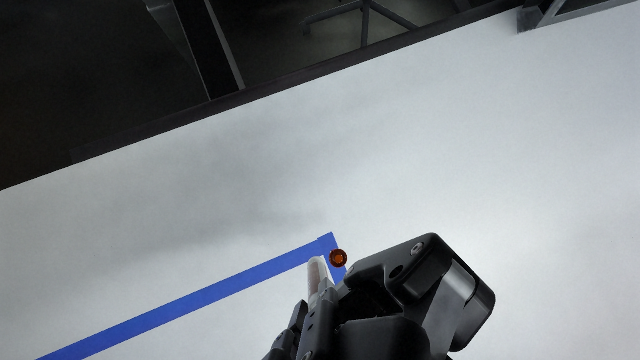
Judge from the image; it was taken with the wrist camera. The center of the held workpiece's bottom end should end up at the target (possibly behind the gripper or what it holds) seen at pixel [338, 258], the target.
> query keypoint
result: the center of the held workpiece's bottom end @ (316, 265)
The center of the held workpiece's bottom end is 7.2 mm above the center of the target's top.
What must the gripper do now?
Tilt the held workpiece's back end 8° up in the image, pivoting on its leading end. Move the held workpiece 22.9 mm right and 4.7 mm up in the image. Then push it straight on.
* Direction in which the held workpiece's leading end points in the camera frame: [-0.06, 0.02, 1.00]
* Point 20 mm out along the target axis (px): (341, 262)
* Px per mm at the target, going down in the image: 1.0
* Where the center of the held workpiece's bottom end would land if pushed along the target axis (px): (315, 263)
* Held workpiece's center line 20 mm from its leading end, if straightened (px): (317, 269)
